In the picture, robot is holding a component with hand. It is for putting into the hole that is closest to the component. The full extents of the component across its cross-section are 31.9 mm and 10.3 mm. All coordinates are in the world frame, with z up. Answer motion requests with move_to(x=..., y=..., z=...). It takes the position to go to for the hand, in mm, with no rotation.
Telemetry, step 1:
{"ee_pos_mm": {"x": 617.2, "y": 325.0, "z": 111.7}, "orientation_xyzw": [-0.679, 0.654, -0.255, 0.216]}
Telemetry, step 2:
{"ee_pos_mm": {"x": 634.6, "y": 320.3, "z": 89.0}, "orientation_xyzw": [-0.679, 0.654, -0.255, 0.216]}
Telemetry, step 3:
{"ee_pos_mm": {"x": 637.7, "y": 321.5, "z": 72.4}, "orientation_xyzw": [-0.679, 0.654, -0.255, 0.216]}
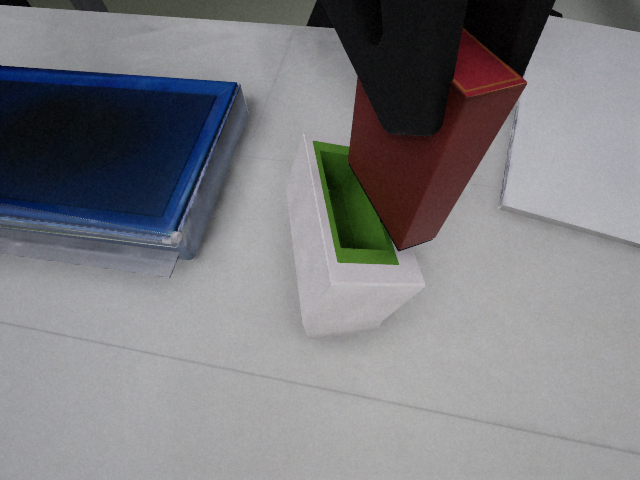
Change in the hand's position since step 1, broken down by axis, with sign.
{"x": 20.5, "y": -3.5, "z": -39.3}
